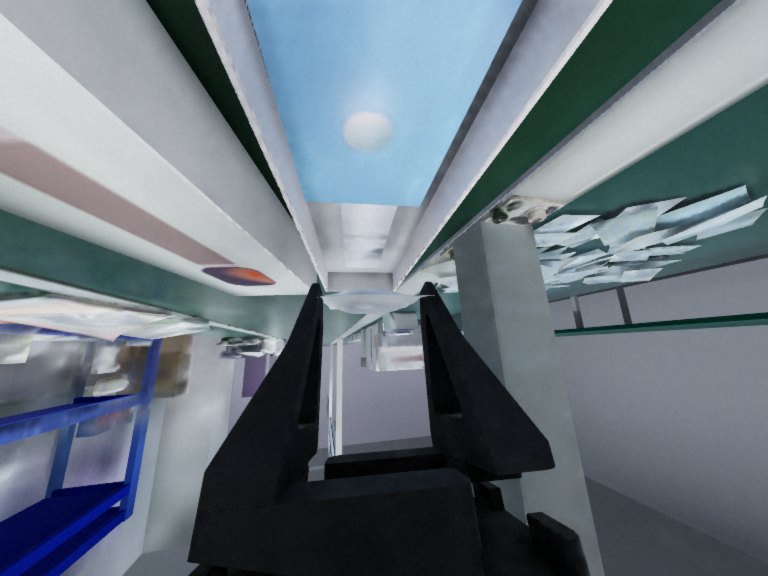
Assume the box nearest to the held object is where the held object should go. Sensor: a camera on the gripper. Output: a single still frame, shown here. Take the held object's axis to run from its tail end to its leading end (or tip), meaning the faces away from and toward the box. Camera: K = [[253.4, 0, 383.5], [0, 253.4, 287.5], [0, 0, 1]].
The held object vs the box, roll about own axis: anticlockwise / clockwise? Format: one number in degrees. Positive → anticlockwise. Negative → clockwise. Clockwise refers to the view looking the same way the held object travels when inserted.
2
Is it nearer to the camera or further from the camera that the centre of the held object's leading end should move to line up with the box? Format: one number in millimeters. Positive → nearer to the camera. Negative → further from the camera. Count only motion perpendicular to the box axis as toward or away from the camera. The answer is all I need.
21.1
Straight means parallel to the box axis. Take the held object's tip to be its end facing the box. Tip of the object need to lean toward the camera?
No
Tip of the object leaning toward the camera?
Yes
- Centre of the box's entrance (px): (368, 245)
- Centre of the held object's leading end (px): (369, 294)
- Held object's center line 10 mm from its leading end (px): (369, 310)
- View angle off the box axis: 67 degrees
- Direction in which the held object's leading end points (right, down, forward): [-0.01, -0.99, 0.16]
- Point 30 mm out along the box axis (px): (369, 299)
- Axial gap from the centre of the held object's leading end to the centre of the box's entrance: 22.9 mm
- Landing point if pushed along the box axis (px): (368, 258)
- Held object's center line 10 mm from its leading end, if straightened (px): (369, 310)
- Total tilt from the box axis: 4 degrees
